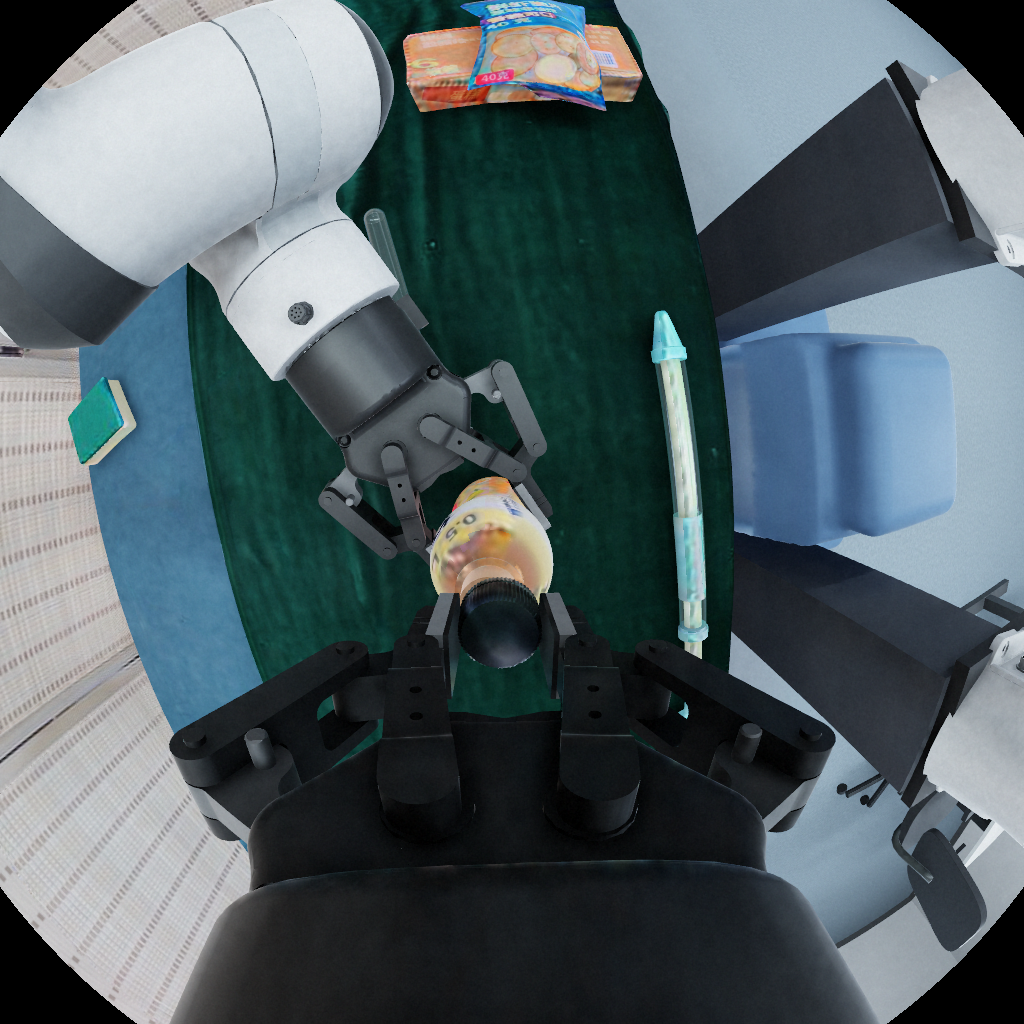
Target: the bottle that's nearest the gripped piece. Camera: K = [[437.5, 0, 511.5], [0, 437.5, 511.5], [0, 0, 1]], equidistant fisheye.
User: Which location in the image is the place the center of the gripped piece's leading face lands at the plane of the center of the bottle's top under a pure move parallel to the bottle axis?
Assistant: (499, 601)
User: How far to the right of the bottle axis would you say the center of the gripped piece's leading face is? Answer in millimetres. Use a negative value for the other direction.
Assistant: 3.9
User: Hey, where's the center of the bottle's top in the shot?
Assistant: (489, 605)
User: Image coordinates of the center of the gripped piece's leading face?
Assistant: (499, 613)
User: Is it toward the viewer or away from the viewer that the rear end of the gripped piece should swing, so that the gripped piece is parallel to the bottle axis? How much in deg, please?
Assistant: toward, 2°
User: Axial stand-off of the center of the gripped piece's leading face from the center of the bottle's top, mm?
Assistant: 12.0 mm
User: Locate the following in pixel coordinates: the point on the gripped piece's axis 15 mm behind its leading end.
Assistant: (500, 632)
